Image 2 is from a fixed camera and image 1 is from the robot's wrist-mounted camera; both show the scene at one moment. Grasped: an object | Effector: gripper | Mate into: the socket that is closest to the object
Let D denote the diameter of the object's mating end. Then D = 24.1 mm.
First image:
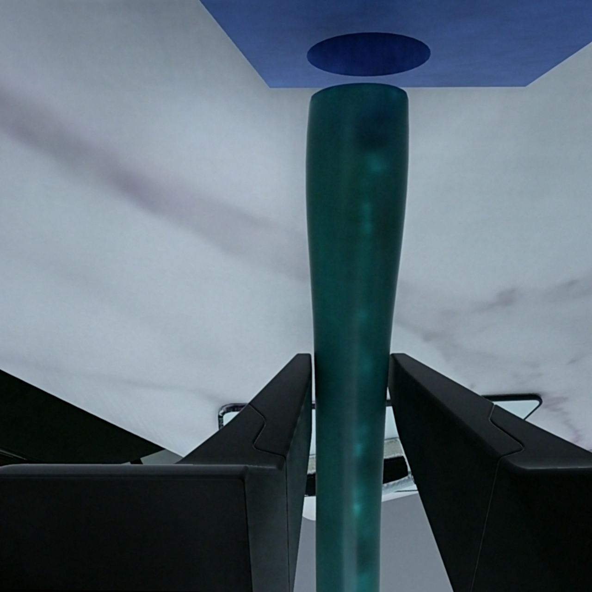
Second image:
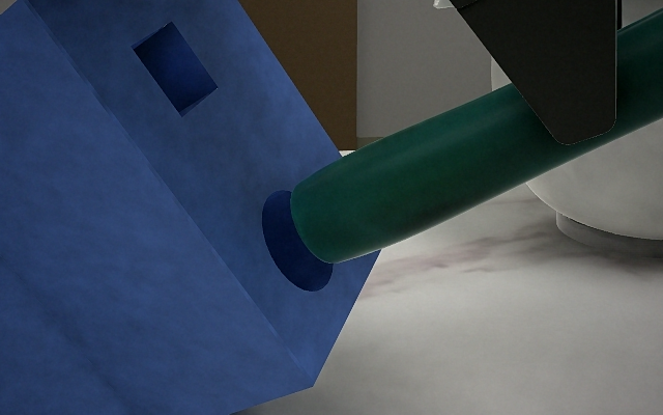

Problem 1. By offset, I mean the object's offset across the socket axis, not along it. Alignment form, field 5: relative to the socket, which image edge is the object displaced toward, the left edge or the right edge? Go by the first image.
Left edge
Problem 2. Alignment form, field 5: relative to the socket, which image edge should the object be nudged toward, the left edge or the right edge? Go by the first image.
Right edge
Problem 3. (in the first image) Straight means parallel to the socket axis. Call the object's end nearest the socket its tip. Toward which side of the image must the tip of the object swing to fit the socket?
Right
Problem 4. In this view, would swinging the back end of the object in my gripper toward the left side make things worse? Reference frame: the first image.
No
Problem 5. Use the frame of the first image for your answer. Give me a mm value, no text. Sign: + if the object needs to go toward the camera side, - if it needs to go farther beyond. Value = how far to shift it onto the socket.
-2
